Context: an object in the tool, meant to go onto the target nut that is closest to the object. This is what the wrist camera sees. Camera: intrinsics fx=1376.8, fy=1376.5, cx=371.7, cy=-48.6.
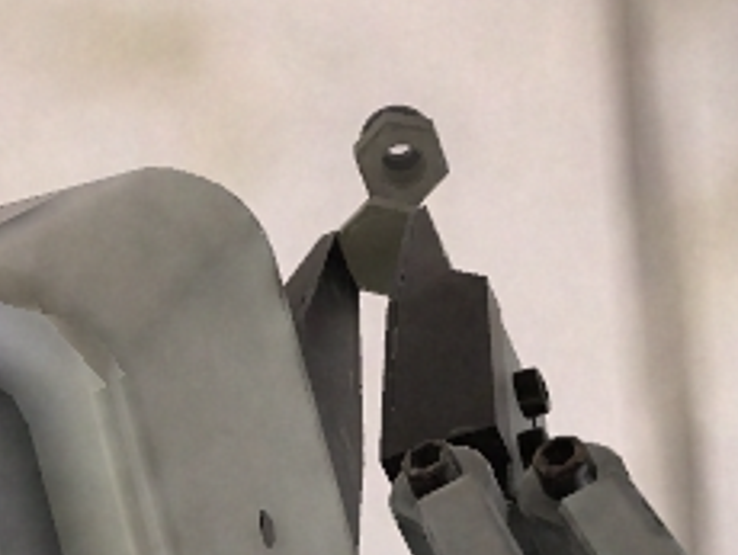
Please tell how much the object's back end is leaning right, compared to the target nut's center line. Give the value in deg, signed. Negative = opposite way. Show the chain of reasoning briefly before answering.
Leading end at (388, 241)
10 mm back along its center line: (381, 269)
If it were straight, that would be at (391, 272)
The difference has a component of 9.2 px left
At about 7.33 px/mm, that's 9.2 / 7.33 = 1.3 mm
Its back end leans asin(1.3 / 10) = 7° that way, so its leading end points right
Answer: -7
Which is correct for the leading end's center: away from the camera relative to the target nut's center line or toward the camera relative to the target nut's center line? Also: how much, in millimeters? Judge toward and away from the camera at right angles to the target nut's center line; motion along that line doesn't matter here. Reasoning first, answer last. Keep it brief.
Leading end at (388, 241), target nut at (402, 165)
Gap along the axis ≈ 29.9 mm
Pushed straight on, it lands at (380, 164)
Its miss has a component of 4.0 px toward the camera
Scale that way ≈ 5.71 px/mm
Offset = 4.0 / 5.71 = 0.7 mm
Answer: toward, 0.7 mm
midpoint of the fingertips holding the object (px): (384, 229)
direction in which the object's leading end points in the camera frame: [0.10, -0.18, 0.98]
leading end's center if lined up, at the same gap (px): (413, 242)
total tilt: 8°
